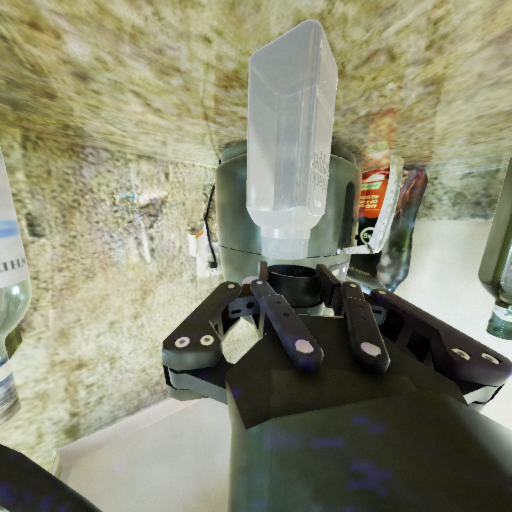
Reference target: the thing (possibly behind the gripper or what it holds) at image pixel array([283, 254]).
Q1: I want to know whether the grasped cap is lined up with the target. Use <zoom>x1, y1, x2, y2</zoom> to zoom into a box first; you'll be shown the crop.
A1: <zoom>230, 190, 370, 330</zoom>
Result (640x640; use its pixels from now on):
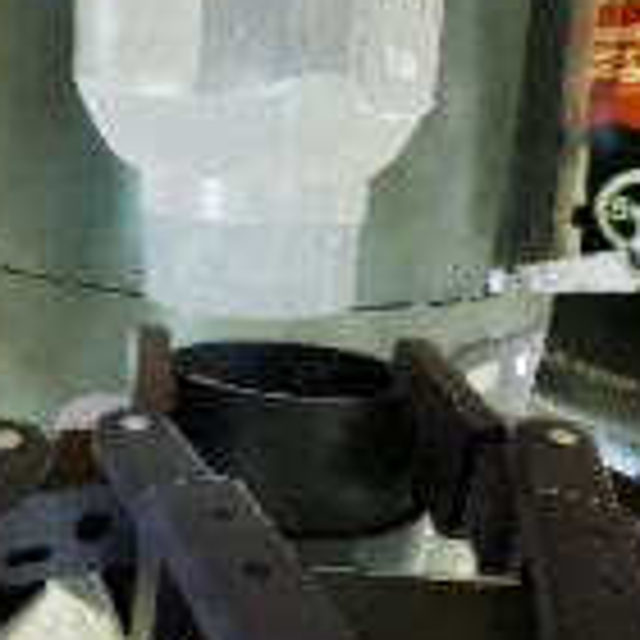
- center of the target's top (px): (246, 296)
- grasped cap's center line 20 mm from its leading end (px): (282, 466)
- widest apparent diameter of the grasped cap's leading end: 256 px
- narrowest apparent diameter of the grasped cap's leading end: 54 px
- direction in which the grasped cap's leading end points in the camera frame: [0.04, -0.99, -0.15]

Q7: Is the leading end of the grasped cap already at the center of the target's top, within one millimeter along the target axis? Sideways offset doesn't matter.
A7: no
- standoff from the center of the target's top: 10.1 mm
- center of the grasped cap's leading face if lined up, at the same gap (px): (243, 345)
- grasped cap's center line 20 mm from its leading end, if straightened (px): (282, 464)
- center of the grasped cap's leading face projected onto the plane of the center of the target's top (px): (293, 311)

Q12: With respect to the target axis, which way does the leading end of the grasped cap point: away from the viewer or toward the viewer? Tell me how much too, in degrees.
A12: 3° away

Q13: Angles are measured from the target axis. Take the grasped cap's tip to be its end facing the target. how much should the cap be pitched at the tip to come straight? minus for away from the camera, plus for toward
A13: +3°

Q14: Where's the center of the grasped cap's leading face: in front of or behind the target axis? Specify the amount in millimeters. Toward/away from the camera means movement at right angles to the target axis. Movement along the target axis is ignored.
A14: Can't tell exactly from this view: somewhere between 26.0 mm in front and 5.0 mm in front. A closer look or another angle would help.
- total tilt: 3°
